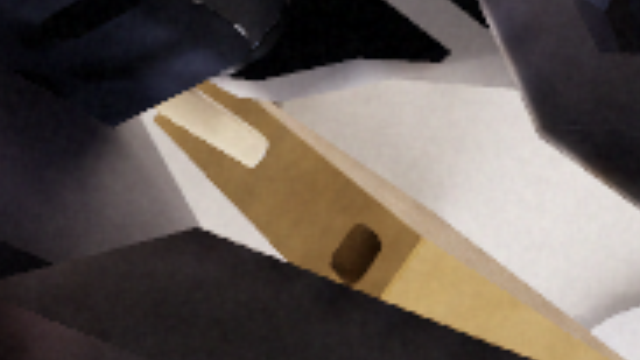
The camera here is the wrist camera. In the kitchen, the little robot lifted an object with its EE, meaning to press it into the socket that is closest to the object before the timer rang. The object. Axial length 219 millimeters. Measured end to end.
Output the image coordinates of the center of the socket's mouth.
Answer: (355, 254)

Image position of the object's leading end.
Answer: (251, 147)

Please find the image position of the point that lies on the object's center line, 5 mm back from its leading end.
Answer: (220, 127)

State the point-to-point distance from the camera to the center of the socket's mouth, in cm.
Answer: 15.8 cm

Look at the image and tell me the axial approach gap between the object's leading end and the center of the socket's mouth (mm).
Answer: 17.0

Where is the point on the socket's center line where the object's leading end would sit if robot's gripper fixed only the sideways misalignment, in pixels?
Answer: (242, 181)

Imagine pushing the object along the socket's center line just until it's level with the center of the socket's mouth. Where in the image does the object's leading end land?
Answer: (363, 220)

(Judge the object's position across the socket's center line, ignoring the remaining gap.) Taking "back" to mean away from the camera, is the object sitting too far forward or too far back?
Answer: too far back

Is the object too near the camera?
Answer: No

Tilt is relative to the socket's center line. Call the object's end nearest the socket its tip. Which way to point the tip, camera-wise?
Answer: Toward the camera.

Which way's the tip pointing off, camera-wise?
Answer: Away from the camera.
